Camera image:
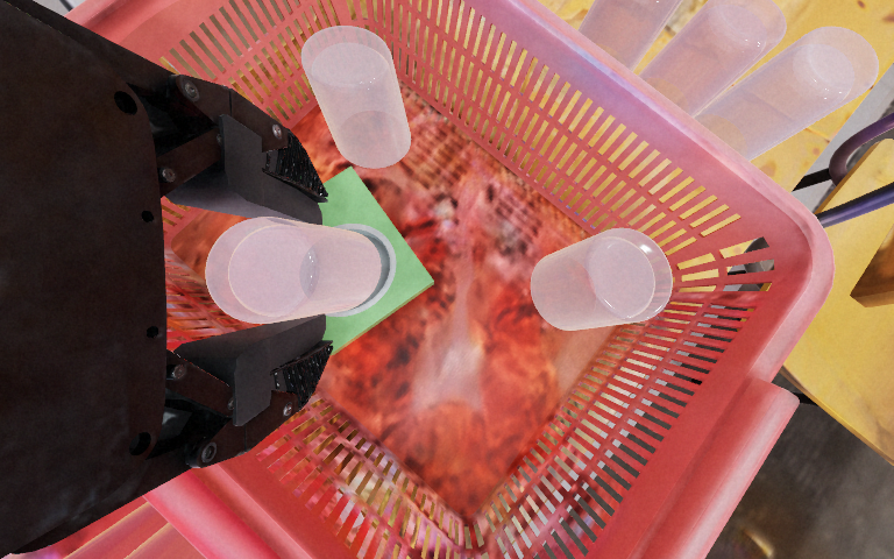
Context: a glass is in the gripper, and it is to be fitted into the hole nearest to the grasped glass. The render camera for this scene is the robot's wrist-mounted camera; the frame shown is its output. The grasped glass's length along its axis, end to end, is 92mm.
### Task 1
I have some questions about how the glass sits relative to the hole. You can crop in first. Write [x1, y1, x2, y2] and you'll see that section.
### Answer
[240, 180, 460, 400]
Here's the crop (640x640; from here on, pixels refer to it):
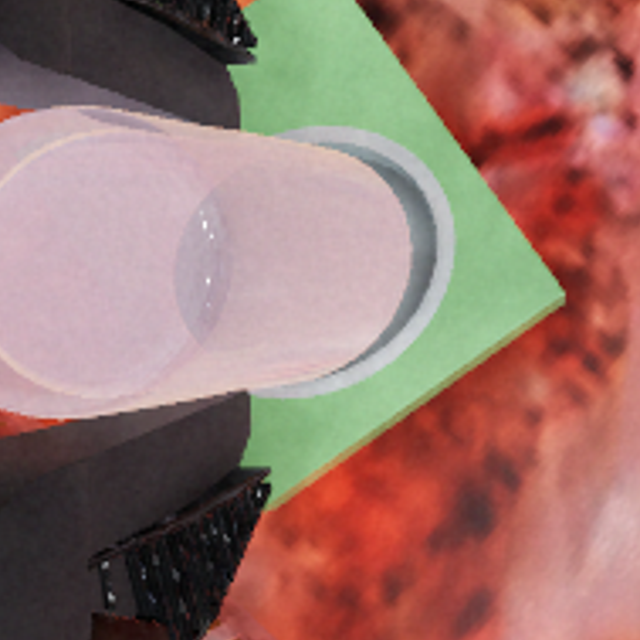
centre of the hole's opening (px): (308, 259)
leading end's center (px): (289, 265)
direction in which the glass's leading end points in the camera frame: [0.06, -0.03, 1.00]
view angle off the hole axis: 18°
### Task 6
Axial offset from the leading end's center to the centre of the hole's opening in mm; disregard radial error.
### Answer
Can't tell exactly at this size: roughly 0 to 15 mm. A closer look would settle it.
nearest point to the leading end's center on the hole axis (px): (299, 253)
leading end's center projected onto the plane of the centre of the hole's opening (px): (298, 270)
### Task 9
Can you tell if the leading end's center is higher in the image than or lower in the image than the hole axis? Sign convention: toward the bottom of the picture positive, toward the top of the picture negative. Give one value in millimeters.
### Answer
3.1
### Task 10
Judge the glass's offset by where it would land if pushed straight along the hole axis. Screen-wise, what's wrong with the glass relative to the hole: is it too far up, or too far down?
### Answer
It's too far down on the screen.
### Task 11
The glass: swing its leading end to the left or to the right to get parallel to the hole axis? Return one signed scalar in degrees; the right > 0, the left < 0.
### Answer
-6
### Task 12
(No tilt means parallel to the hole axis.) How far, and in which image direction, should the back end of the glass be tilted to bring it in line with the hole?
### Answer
6° to the right
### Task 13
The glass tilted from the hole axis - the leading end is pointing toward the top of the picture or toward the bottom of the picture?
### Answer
up
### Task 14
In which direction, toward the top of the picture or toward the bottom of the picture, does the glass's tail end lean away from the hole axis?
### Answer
down
